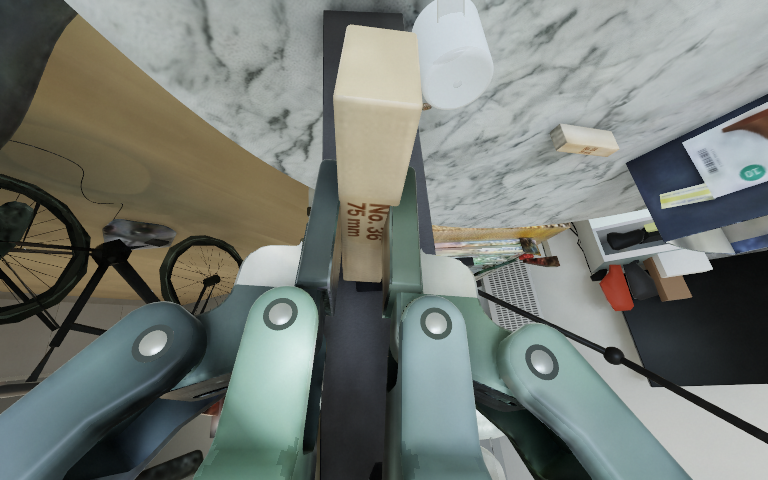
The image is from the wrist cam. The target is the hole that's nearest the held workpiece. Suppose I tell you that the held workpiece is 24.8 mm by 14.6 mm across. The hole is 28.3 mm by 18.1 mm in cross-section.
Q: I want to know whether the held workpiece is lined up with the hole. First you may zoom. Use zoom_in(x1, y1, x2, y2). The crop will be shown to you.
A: zoom_in(130, 0, 520, 390)
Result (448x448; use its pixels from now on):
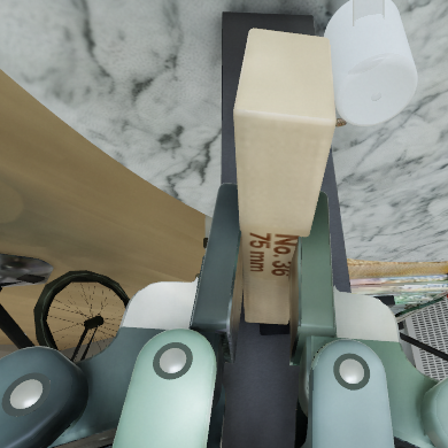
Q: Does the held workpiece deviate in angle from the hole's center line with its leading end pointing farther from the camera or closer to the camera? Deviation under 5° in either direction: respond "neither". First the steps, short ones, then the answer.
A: If it were straight, the held workpiece would be seen about 18° from end-on
It's seen about 28° from end-on
Its back end leans 28 - 18 = 10° farther from the camera, so its leading end points closer to the camera
So: closer
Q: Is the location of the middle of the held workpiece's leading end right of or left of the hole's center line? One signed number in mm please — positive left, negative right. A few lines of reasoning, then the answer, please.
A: Leading end at [268, 291], hole at [282, 296]
Gap along the axis ≈ 6.1 mm
Pushed straight in, it lands at [268, 296]
Its miss has a component of 14.1 px left
Scale that way ≈ 2.69 px/mm
Offset = 14.1 / 2.69 = 5.2 mm
So: 5.2
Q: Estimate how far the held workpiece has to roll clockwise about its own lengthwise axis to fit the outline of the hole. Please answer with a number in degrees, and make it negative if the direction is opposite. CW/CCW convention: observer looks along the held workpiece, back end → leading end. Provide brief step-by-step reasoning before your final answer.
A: Across its leading end, its midline runs from [248, 290] to [289, 292]
Matched to the hole, that would run from [247, 292] to [289, 290]
So it's rolled about 6° clockwise
So: -6
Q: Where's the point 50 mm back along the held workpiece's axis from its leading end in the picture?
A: [277, 185]
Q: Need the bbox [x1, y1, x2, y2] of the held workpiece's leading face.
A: [244, 260, 290, 325]
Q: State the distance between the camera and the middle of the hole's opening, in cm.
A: 12.1 cm
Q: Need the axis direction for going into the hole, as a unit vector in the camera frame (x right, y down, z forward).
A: [-0.08, 0.35, 0.93]
